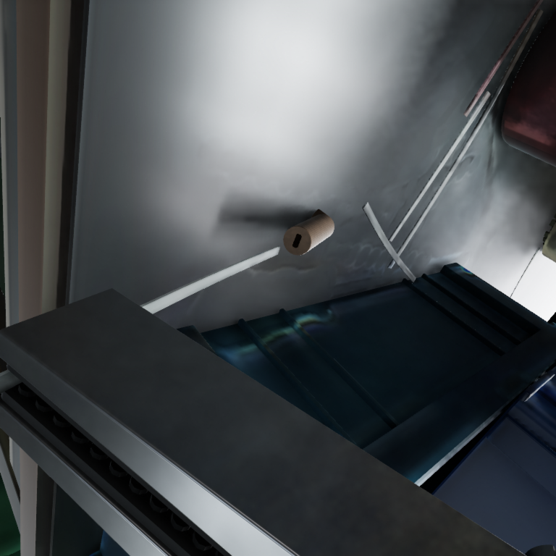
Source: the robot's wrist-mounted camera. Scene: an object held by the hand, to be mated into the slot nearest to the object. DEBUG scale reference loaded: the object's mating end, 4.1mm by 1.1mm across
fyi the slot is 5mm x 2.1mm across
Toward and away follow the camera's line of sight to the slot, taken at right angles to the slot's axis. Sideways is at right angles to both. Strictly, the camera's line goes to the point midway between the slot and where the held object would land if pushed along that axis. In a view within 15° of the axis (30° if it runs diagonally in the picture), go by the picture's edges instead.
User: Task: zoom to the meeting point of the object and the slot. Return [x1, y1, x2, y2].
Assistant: [230, 210, 330, 310]
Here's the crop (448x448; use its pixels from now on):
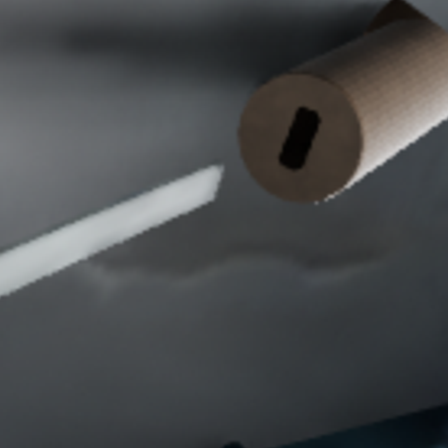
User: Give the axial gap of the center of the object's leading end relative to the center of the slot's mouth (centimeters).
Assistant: 0.12
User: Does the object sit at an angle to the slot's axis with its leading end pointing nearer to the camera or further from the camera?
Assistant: Nearer
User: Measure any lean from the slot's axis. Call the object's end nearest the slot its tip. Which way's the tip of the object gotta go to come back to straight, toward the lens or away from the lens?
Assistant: Away
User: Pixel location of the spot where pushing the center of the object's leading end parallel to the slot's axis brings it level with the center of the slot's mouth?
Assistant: (218, 177)
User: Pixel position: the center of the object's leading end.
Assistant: (213, 180)
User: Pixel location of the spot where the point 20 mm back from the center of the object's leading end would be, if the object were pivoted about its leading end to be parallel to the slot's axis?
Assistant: (114, 235)
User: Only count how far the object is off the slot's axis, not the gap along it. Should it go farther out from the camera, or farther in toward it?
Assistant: Farther in toward the camera, 7.5 mm.
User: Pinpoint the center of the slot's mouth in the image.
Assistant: (299, 139)
